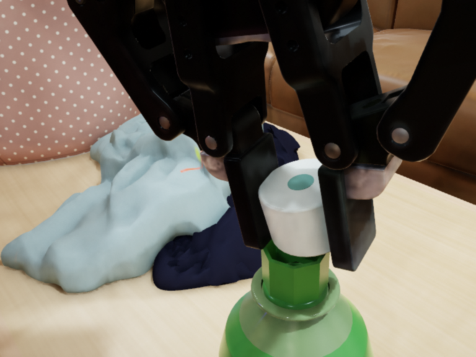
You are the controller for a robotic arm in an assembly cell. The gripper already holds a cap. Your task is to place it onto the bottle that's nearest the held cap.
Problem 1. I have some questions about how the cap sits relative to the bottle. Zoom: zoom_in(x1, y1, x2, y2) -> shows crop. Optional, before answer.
zoom_in(220, 150, 390, 320)
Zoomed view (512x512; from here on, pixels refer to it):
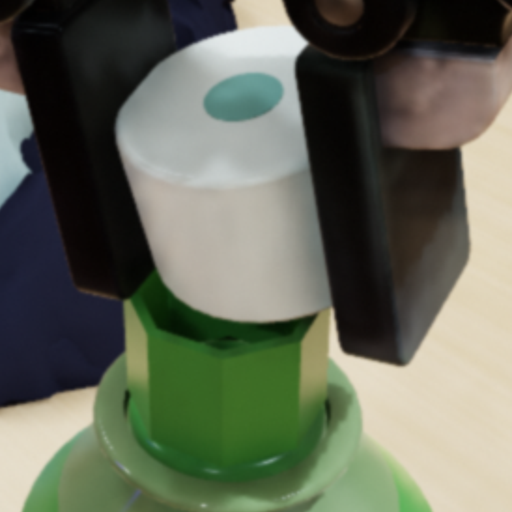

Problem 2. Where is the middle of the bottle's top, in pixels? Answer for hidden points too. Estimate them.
(226, 289)

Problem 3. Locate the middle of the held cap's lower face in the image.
(278, 236)

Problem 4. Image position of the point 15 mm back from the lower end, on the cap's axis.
(253, 136)

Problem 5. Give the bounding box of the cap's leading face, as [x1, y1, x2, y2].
[157, 157, 407, 326]

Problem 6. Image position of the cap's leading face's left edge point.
(156, 252)

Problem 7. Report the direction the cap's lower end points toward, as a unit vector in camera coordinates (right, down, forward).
[0.28, 0.81, 0.52]

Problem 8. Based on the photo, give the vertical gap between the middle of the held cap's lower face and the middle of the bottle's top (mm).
5.9 mm

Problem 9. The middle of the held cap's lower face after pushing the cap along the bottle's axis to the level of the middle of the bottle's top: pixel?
(277, 275)

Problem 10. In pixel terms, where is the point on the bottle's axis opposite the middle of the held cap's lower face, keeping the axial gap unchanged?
(226, 250)

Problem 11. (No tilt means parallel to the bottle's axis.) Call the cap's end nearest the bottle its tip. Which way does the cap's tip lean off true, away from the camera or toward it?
Away

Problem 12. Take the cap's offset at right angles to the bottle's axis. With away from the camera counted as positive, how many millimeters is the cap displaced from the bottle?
2.9 mm

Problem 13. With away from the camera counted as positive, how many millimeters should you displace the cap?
-2.9 mm

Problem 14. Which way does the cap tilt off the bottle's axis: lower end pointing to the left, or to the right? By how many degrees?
right, 12°

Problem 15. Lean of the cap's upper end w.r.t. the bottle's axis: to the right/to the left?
left
